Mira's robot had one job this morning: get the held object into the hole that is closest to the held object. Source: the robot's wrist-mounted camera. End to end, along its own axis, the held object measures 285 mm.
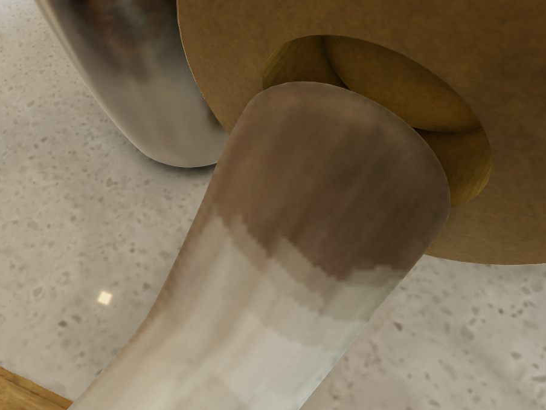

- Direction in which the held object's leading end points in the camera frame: [0.55, -0.81, 0.22]
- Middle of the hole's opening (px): (362, 136)
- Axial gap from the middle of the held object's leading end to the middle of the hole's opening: 4 mm
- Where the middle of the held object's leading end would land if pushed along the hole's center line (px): (357, 139)
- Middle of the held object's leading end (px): (348, 152)

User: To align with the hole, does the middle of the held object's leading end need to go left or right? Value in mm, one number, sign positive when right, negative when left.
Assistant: 1

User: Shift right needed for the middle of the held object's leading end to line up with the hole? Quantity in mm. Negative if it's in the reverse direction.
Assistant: 1

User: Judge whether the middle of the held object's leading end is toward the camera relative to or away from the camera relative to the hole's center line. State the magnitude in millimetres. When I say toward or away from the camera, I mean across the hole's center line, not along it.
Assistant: 2 mm away

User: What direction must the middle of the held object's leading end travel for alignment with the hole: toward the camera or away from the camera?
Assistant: Toward
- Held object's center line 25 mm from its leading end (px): (288, 246)
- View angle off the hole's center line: 55 deg
